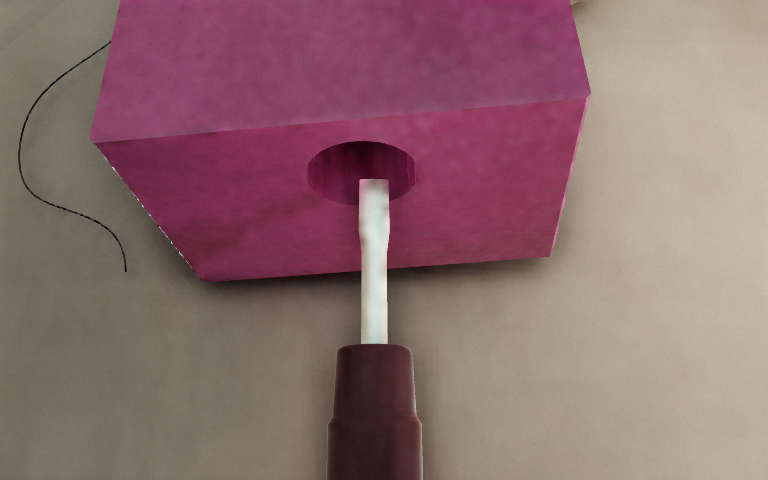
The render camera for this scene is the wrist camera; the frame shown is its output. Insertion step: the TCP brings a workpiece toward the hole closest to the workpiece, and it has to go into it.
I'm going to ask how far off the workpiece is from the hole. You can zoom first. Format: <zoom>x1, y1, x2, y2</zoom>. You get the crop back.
<zoom>250, 20, 660, 430</zoom>
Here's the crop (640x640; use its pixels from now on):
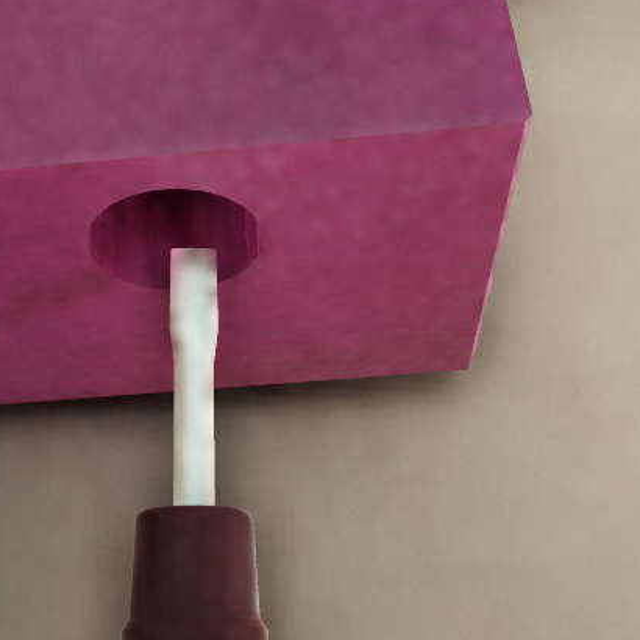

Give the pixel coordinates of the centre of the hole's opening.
(175, 242)

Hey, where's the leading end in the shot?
(193, 249)

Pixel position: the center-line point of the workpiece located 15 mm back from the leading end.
(194, 424)

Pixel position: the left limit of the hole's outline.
(86, 244)

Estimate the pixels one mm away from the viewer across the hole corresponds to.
6.8

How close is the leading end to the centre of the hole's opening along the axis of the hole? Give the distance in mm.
1 mm

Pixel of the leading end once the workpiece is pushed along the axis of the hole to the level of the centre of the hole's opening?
(193, 244)

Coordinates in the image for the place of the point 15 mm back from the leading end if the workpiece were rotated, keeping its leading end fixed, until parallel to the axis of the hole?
(198, 410)

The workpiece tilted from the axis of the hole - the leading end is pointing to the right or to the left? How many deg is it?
1° right

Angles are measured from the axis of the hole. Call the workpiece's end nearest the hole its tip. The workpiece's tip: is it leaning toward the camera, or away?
toward

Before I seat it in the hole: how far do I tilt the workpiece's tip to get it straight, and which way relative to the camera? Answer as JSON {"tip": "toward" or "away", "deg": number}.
{"tip": "away", "deg": 12}

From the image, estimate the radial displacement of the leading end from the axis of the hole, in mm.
2
